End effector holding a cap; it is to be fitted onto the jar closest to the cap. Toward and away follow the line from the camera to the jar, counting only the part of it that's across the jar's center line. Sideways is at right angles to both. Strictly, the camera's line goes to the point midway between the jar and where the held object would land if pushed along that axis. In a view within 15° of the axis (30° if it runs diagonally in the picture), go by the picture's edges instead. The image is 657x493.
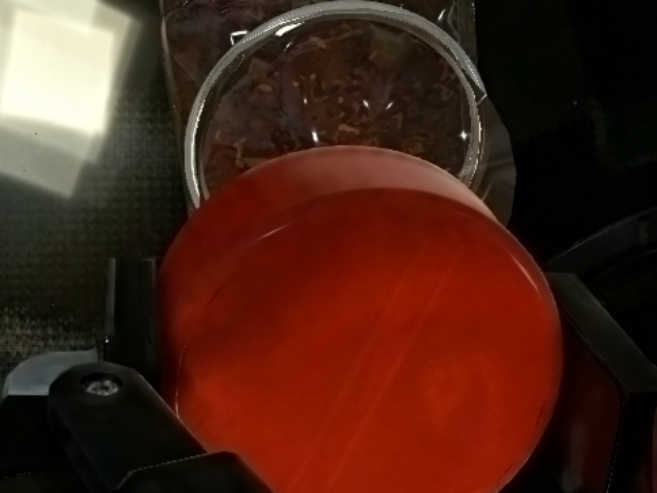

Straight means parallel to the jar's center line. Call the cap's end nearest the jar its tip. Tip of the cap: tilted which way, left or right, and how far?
5° to the left
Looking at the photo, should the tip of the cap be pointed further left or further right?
It should be pointed further right.
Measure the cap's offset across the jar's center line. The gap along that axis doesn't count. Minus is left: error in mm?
-10 mm
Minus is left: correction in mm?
10 mm
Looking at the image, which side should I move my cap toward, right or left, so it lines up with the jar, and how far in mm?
Right, 10 mm
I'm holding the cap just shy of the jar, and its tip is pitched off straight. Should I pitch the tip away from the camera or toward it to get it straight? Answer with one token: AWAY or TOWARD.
TOWARD
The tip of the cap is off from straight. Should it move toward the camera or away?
toward
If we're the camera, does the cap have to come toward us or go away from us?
toward us
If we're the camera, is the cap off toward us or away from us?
away from us
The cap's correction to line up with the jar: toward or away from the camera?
Toward
